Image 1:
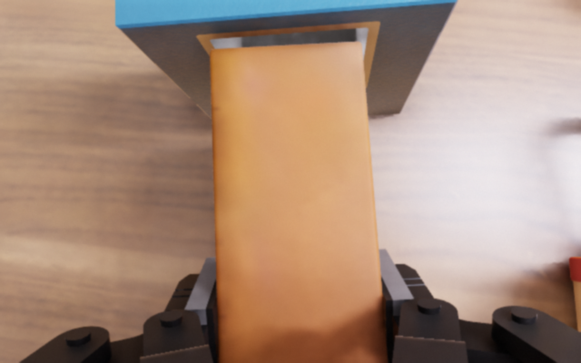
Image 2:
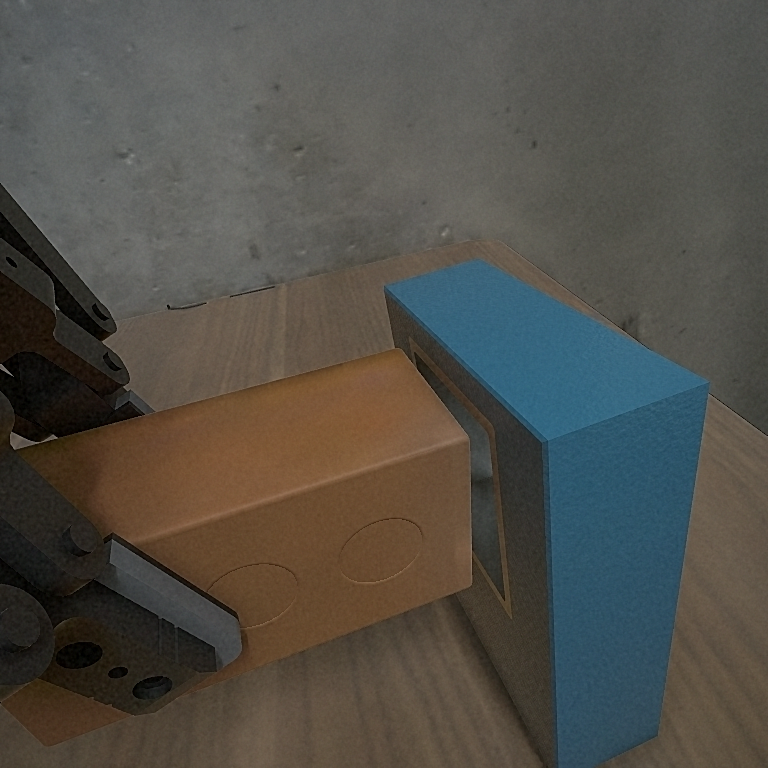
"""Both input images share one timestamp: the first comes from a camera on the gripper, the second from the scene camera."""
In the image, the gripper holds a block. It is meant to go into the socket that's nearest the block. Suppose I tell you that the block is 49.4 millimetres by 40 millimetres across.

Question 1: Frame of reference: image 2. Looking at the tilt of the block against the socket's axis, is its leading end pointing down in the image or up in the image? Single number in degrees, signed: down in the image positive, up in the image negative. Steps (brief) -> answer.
Leading end at (436, 464)
50 mm back along its center line: (240, 527)
If it were straight, that would be at (242, 533)
The difference has a component of 6.1 px up in the image
At about 4.31 px/mm, that's 6.1 / 4.31 = 1.4 mm
Its tail end leans asin(1.4 / 50) = 2° that way, so its leading end points down in the image
Final answer: 2

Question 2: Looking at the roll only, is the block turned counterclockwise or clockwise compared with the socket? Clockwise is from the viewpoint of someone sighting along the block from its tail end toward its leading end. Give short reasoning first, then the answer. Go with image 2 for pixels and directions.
Across its leading end, its midline runs from (408, 420) to (472, 520)
Matched to the socket, that would run from (408, 425) to (472, 515)
So it's rolled about 5° clockwise
Final answer: clockwise

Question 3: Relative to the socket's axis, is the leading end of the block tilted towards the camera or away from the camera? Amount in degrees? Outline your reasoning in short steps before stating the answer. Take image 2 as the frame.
If it were straight, the block would be seen about 77° from end-on
It's seen about 75° from end-on
Its tail end leans 77 - 75 = 2° towards the camera, so its leading end points away from the camera
Final answer: away, 2 degrees
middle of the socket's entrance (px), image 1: (295, 66)
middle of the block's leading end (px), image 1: (286, 77)
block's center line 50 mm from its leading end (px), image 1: (295, 240)
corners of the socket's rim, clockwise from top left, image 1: (209, 39), (368, 27), (359, 86), (243, 93)
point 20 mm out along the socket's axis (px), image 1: (298, 128)
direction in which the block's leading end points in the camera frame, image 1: [-0.05, -0.98, 0.17]
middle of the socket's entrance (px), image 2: (458, 472)
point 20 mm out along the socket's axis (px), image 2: (383, 498)
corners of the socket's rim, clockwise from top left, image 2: (413, 350), (488, 433), (505, 603), (438, 496)
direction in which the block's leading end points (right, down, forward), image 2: [0.94, -0.26, 0.21]
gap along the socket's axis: 4.4 mm
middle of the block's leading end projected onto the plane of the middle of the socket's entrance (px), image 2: (452, 458)
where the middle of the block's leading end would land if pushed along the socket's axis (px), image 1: (285, 64)
